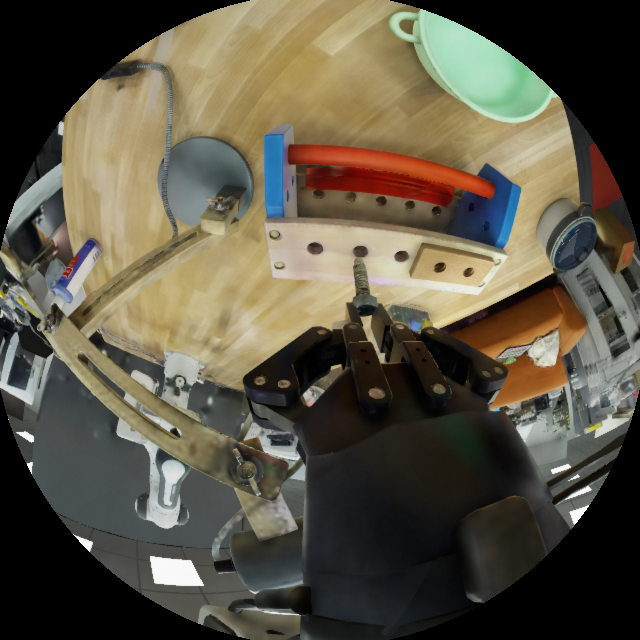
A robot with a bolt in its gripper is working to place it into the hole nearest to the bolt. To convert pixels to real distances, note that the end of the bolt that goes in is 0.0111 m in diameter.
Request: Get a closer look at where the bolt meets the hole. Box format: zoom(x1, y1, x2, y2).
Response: zoom(320, 190, 420, 290)
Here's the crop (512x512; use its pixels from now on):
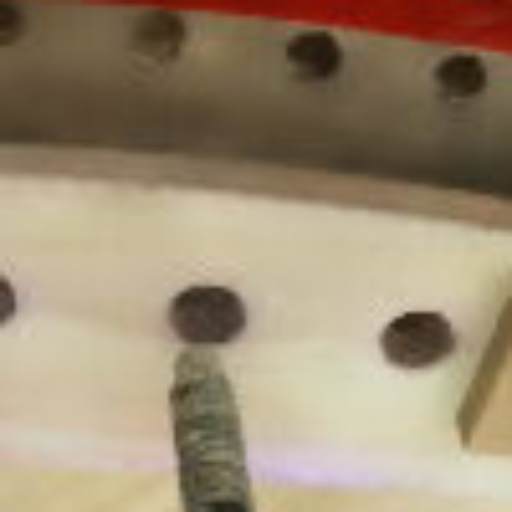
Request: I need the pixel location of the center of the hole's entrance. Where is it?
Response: (205, 316)
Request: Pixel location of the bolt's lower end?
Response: (197, 361)
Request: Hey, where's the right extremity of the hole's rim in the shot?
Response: (245, 312)
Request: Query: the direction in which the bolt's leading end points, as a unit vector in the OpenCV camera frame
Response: [0.00, -0.88, 0.47]
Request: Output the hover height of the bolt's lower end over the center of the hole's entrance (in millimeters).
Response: 11.2 mm
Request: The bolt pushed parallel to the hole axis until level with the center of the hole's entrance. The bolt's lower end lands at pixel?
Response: (192, 318)
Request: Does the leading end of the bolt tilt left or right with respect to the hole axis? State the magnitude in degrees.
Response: Left, 1.0 deg
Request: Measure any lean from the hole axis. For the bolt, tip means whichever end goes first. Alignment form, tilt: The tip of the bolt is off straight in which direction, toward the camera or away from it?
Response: The tip is off straight by 4.6° toward the camera.
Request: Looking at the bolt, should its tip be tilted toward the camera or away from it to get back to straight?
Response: away
